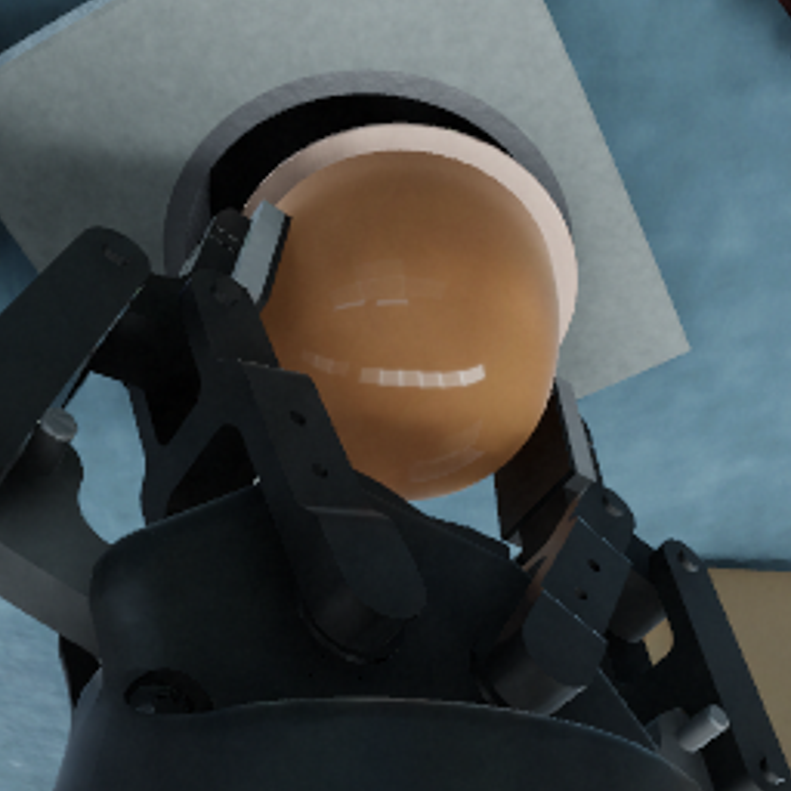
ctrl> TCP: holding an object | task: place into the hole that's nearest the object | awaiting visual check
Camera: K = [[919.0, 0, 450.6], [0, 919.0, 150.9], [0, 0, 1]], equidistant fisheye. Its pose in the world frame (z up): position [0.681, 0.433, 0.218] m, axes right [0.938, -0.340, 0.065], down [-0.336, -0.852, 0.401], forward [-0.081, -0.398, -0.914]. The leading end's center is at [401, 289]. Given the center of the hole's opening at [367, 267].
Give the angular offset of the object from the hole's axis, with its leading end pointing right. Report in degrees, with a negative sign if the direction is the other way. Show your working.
Leading end at [401, 289]
50 mm back along its center line: [399, 422]
If it were straight, that would be at [406, 432]
The difference has a component of 7.4 px left
At about 5.45 px/mm, that's 7.4 / 5.45 = 1.4 mm
Its rear end leans asin(1.4 / 50) = 2° that way, so its leading end points right
Final answer: 2

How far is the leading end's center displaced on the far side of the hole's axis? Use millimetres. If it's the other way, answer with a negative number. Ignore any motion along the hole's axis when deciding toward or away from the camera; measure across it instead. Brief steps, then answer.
Leading end at [401, 289], hole at [367, 267]
Gap along the axis ≈ 3.8 mm
Pushed straight in, it lands at [400, 280]
Its miss has a component of 13.1 px away from the camera
Scale that way ≈ 3.67 px/mm
Offset = 13.1 / 3.67 = 3.6 mm
Final answer: 3.6

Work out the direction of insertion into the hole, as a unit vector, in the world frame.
[0.00, 0.00, -1.00]

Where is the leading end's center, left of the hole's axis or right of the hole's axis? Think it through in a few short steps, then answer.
Leading end at [401, 289], hole at [367, 267]
Gap along the axis ≈ 3.8 mm
Pushed straight in, it lands at [400, 280]
Its miss has a component of 33.2 px right
Scale that way ≈ 4.3 px/mm
Offset = 33.2 / 4.3 = 7.7 mm
Final answer: right

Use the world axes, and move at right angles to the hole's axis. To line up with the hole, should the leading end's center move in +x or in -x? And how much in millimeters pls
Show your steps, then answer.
Move right ≈ -7.7 mm, along [0.93, -0.37, 0.00]
Move away from the camera ≈ -3.6 mm, along [-0.37, -0.93, 0.00]
x: -7.7 × 0.93 + -3.6 × -0.37 = -5.8 mm
Final answer: -x, 5.8 mm

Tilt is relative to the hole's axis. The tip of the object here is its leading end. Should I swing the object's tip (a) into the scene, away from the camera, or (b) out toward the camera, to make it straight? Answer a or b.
b

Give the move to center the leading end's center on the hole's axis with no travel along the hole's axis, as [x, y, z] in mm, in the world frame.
[-5.9, 6.2, 0.0]
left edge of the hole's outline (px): [186, 265]
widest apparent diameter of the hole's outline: 365 px
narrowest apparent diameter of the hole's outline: 315 px
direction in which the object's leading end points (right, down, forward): [-0.04, -0.36, 0.93]
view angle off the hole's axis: 31°
